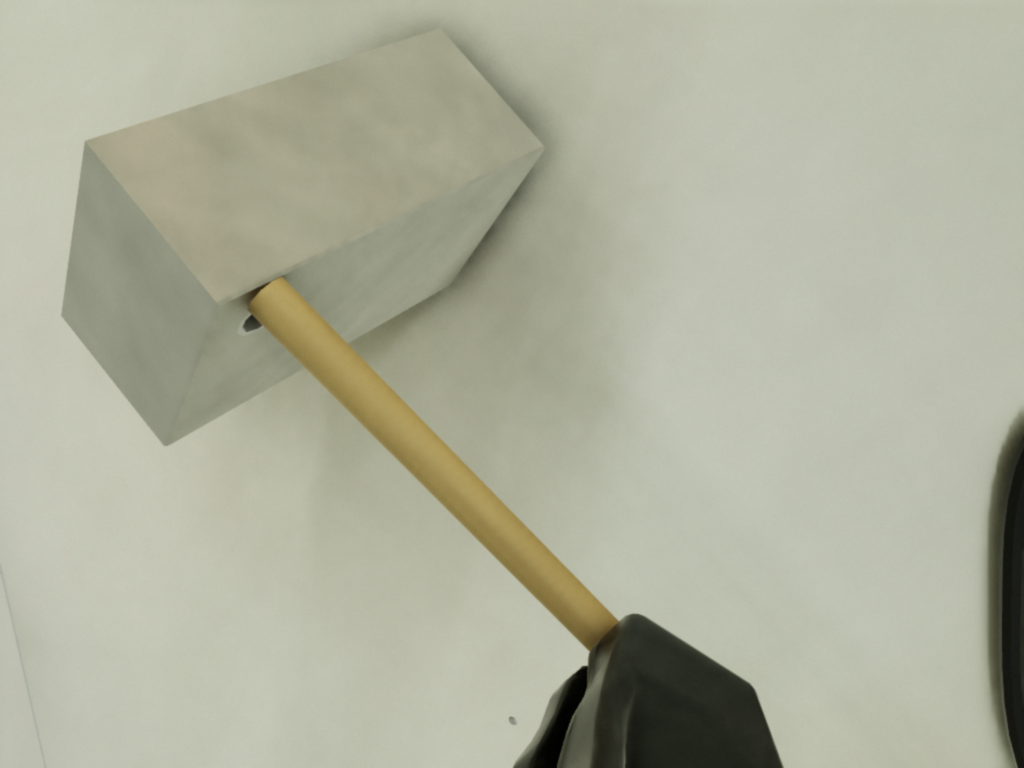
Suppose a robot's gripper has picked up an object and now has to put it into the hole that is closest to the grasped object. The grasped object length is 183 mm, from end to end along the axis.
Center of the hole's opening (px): (264, 314)
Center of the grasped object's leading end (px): (266, 294)
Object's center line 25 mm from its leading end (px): (394, 424)
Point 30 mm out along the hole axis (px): (395, 473)
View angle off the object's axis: 75°
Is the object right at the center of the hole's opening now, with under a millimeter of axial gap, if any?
Yes
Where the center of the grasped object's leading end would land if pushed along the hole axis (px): (263, 291)
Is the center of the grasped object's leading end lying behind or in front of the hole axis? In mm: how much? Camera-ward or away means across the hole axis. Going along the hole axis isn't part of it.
8.0 mm in front
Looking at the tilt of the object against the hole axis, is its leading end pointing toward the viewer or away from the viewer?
Toward
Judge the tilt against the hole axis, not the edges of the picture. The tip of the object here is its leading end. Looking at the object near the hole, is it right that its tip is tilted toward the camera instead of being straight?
Yes
